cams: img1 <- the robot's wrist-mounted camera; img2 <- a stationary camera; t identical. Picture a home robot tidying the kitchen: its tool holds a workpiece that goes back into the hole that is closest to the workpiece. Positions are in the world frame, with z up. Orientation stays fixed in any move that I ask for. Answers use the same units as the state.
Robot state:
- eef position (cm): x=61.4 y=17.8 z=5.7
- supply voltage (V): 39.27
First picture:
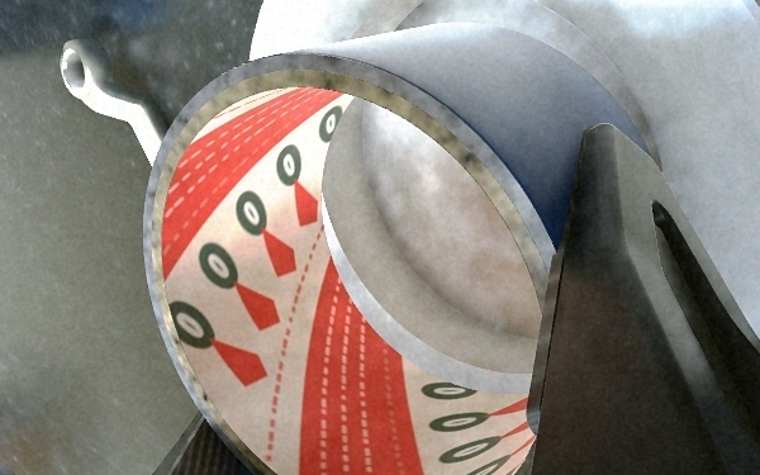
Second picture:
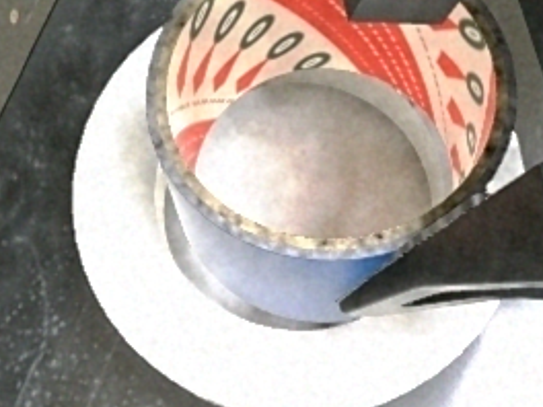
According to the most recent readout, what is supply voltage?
39.27 V
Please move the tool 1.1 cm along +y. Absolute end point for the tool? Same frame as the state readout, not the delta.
x=61.4 y=18.9 z=5.7
